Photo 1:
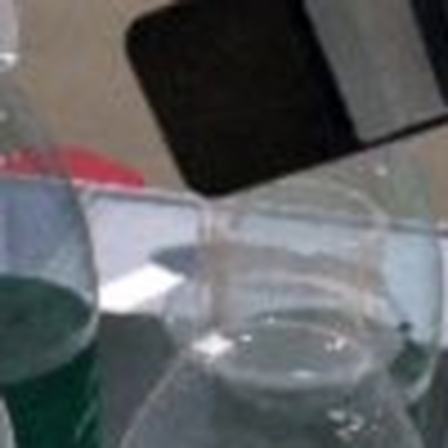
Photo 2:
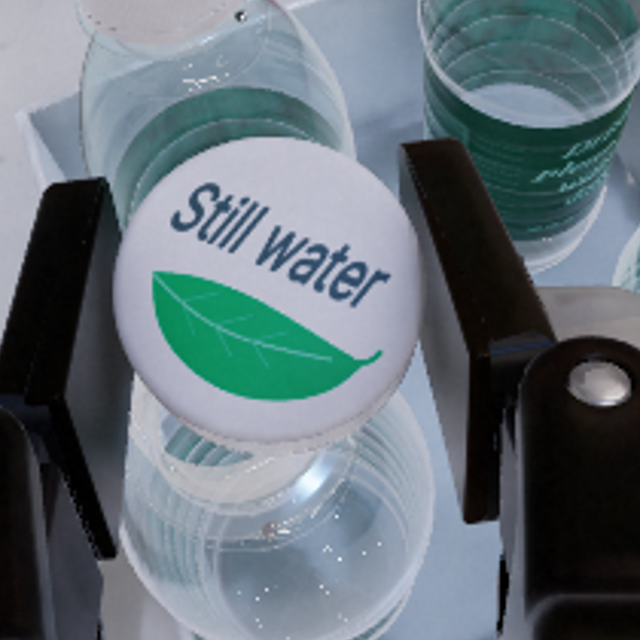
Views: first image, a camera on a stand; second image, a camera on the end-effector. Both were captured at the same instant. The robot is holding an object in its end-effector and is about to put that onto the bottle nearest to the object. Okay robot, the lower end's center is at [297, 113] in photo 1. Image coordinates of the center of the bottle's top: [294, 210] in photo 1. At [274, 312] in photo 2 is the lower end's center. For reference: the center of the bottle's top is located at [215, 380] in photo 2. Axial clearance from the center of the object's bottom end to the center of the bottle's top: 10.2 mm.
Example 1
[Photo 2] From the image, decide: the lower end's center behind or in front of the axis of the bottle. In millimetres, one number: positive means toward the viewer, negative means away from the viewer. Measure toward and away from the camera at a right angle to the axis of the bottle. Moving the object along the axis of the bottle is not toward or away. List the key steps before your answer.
Photo 2: lower end at [274, 312], bottle at [215, 380]
Photo 1: lower end at [297, 113], bottle at [294, 210]
Let g be the gap along the axis, d the offset away from photo 2's camera, and s the offset to the right in photo 2
s ≈ 9.5 mm
In photo 2 it looks 3.7 mm out along the axis: 0.35 g + 0.93 d - 0.11 s = 3.7
In photo 1 it looks 13.1 mm out along the axis: 0.92 g + 0.03 d + 0.39 s = 13.1
Solving: g = 10.2 mm, d = 1.3 mm
Final answer: -1.3
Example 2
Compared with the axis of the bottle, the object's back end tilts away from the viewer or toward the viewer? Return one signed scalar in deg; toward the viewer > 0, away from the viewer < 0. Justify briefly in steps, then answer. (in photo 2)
If it were straight, the object would be seen about 23° from end-on
It's seen about 12° from end-on
Its back end leans 23 - 12 = 11° toward the viewer, so its lower end points away from the viewer
Final answer: 11
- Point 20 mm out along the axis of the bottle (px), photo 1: [305, 60]
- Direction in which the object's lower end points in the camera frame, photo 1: [-0.30, 0.80, 0.52]
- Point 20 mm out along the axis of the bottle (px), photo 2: [183, 320]
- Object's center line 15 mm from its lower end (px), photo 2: [267, 283]
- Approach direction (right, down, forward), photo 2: [0.18, 0.40, 0.90]
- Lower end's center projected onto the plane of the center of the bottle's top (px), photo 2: [283, 343]
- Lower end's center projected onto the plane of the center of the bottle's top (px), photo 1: [292, 183]
